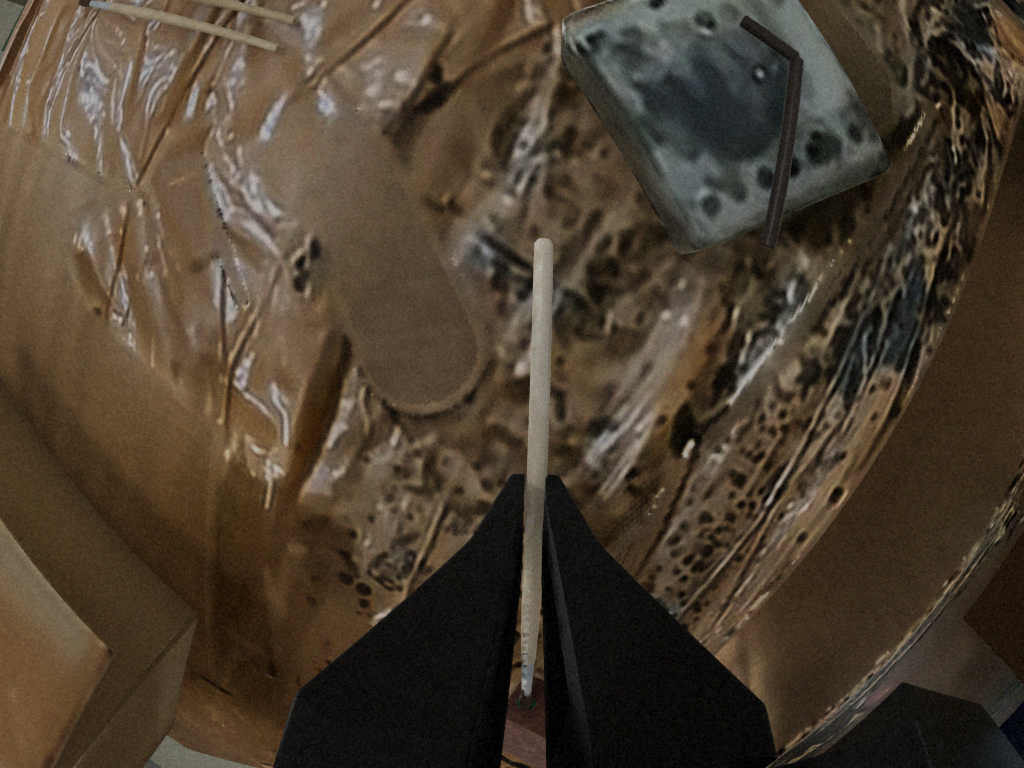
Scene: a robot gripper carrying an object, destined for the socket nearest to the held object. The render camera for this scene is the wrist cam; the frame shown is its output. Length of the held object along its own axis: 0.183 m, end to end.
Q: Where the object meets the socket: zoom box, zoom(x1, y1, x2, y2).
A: zoom(460, 640, 560, 740)
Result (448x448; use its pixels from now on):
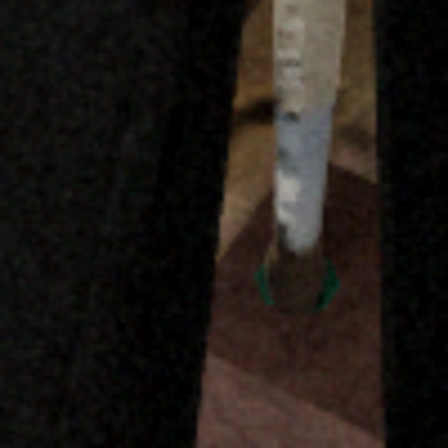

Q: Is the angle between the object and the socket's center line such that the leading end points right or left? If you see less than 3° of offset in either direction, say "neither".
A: neither

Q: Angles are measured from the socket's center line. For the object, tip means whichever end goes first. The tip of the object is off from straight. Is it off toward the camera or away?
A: away

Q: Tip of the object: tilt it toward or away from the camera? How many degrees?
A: Toward, 2°

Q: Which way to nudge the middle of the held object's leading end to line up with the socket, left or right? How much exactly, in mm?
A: 0.2 mm right

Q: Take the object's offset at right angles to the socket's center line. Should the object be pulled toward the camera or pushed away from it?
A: pushed

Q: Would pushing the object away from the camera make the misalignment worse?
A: No

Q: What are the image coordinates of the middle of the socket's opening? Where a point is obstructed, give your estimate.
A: [297, 280]

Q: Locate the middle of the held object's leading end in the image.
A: [293, 299]

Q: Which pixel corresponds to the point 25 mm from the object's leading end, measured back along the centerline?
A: [299, 193]

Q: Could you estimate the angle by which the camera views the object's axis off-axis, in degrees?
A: 23

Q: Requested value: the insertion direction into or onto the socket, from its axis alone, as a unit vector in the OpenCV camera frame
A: [-0.02, 0.90, 0.44]

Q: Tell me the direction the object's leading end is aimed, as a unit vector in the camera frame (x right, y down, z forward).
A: [0.00, 0.88, 0.47]

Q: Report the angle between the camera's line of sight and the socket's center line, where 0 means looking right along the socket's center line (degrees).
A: 25

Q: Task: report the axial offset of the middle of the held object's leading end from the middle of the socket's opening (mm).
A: 1.5

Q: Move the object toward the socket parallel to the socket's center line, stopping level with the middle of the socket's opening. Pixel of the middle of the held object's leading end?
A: [292, 305]

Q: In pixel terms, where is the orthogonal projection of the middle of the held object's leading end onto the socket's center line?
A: [298, 274]

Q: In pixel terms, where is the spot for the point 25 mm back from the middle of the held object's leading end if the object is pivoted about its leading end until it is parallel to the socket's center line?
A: [304, 186]

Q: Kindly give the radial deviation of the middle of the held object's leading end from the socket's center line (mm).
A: 2.9

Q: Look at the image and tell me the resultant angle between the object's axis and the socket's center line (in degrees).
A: 2
